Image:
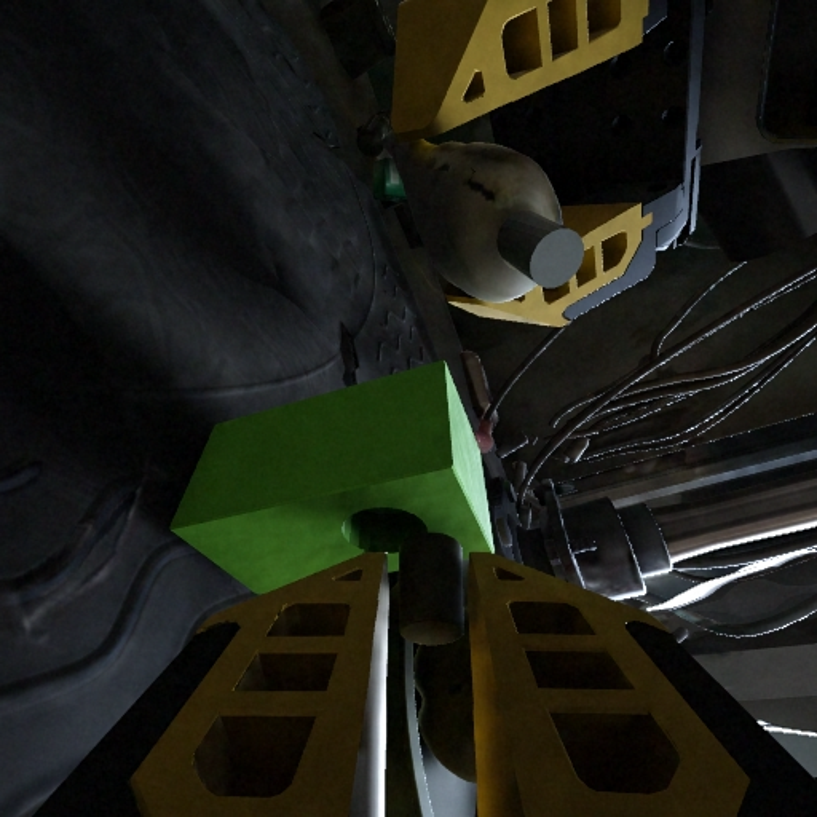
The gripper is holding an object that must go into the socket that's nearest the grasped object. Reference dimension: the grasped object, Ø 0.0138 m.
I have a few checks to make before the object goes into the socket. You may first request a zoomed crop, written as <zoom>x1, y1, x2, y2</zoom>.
<zoom>250, 450, 530, 730</zoom>
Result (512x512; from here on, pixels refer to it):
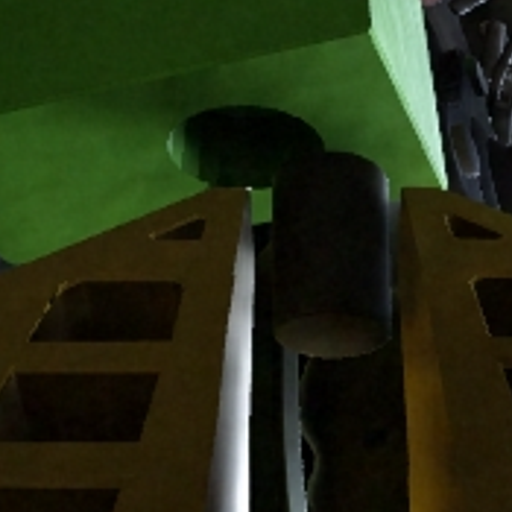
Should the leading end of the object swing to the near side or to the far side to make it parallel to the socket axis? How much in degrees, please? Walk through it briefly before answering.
If it were straight, the object would be seen about 61° from end-on
It's seen about 60° from end-on
Its rear end leans 61 - 60 = 1° to the near side, so its leading end points to the far side
Answer: 1° to the near side
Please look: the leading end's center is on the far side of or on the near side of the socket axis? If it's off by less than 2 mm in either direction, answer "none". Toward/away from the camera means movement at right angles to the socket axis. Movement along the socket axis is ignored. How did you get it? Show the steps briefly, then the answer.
Leading end at [329, 180], socket at [246, 150]
Gap along the axis ≈ 3.1 mm
Pushed straight in, it lands at [328, 157]
Its miss has a component of 6.6 px to the far side
Scale that way ≈ 4.38 px/mm
Offset = 6.6 / 4.38 = 1.5 mm
Answer: none
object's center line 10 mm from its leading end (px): [330, 261]
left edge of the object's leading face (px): [271, 178]
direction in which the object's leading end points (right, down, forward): [0.02, -0.68, 0.74]
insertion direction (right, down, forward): [0.01, -0.69, 0.73]
